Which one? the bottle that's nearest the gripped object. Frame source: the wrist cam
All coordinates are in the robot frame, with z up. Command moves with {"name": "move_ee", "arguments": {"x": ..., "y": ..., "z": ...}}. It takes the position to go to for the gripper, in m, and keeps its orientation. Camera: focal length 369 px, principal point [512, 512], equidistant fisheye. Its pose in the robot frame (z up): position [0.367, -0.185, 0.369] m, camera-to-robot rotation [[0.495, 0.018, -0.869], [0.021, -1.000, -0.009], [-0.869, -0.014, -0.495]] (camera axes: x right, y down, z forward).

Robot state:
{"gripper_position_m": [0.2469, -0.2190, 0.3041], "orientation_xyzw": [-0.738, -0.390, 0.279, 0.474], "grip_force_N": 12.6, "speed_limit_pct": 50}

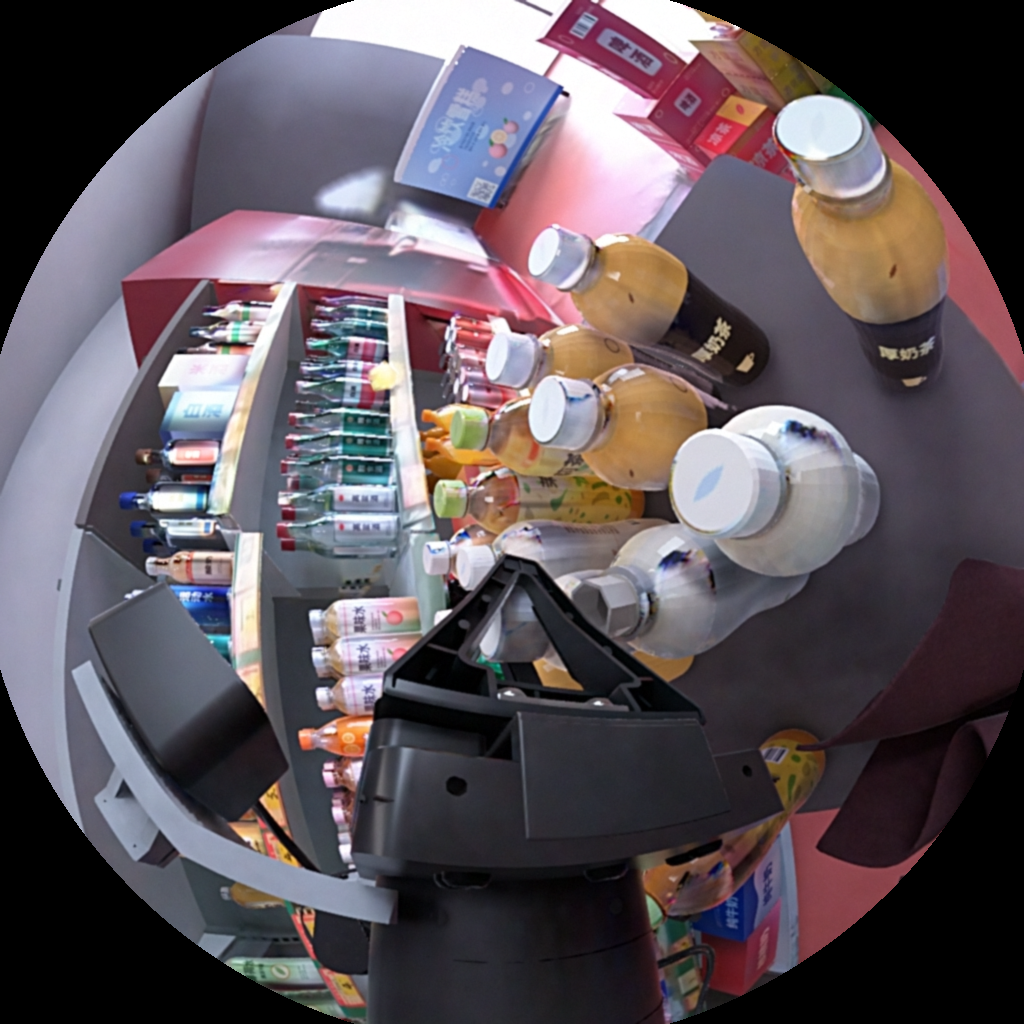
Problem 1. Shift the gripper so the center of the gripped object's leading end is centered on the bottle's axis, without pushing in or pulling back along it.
{"name": "move_ee", "arguments": {"x": 0.2507, "y": -0.2179, "z": 0.3041}}

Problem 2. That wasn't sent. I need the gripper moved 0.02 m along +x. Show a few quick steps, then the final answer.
Now at [0.2469, -0.2190, 0.3041]
Move by [0.0200, 0.0000, 0.0000]
x: 0.2469 + 0.0200 = 0.2669
y: -0.2190 + 0.0000 = -0.2190
z: 0.3041 + 0.0000 = 0.3041
=> {"name": "move_ee", "arguments": {"x": 0.2669, "y": -0.2190, "z": 0.3041}}
